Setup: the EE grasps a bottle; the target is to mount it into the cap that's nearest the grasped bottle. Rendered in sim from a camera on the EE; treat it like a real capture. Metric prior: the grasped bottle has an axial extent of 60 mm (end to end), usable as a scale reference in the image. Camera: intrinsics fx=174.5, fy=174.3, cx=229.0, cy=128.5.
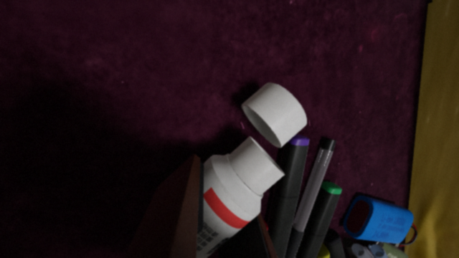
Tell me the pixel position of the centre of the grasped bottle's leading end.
(266, 154)

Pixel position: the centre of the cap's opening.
(260, 126)

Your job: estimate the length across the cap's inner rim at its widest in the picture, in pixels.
53

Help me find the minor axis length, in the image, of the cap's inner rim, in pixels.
10

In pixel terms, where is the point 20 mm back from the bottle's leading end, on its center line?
(237, 180)

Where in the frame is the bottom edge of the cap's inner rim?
(278, 146)

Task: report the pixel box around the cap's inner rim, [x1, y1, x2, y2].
[243, 105, 279, 145]

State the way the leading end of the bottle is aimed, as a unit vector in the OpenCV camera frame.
[0.73, -0.68, -0.11]

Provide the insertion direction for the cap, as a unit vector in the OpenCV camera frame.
[0.76, -0.65, 0.06]

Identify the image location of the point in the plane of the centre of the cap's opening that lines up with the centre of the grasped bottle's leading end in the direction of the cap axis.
(278, 144)

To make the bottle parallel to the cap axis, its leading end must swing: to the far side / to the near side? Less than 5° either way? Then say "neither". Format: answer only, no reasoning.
Far side

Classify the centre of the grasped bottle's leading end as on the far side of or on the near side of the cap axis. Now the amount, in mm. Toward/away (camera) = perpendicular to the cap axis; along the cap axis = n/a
Unclear from this view: somewhere between 11.0 mm to the near side and 0.0 mm. I'd look again from closer, or from another side.
